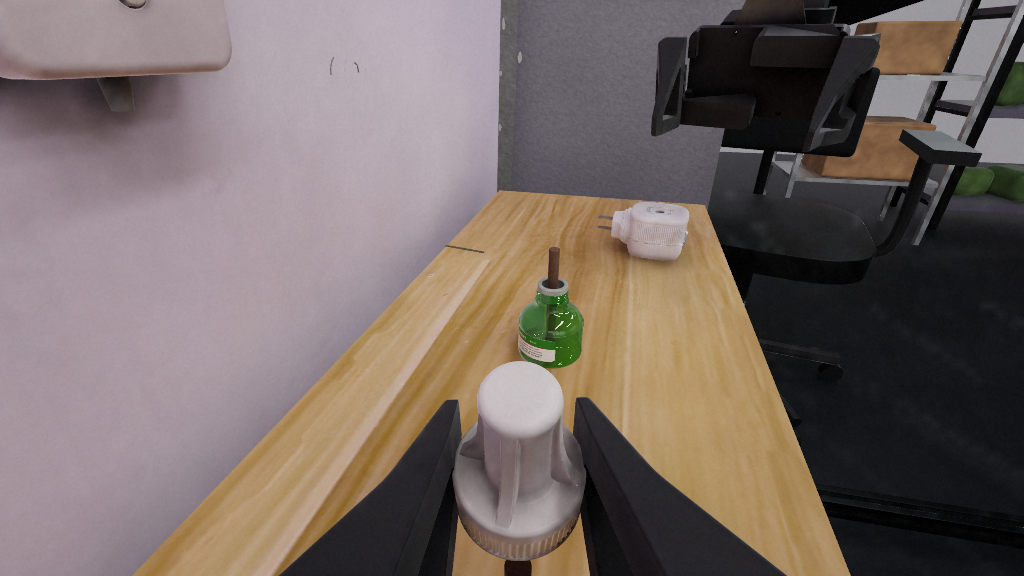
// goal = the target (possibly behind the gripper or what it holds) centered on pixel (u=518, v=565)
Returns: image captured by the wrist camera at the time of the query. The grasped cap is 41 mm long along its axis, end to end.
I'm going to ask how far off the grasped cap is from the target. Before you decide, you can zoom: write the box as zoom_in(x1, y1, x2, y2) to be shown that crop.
zoom_in(400, 306, 670, 576)
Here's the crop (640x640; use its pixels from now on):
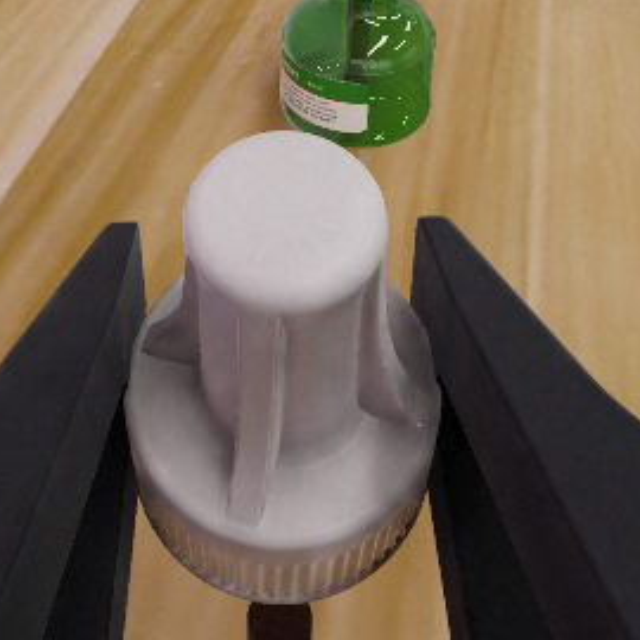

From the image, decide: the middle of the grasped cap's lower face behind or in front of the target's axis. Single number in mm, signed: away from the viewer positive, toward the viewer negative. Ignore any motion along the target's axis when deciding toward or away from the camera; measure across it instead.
1.7

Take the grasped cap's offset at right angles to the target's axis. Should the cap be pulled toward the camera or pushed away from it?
pulled

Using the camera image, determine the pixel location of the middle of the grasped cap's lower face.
(281, 438)

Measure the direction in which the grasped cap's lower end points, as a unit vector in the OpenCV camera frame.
[0.00, 0.72, 0.69]

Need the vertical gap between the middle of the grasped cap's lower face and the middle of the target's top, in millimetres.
26.5

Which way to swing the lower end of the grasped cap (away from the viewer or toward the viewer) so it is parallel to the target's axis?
toward

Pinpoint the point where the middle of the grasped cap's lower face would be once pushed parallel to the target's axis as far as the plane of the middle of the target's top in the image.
(279, 598)

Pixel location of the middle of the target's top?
(280, 614)
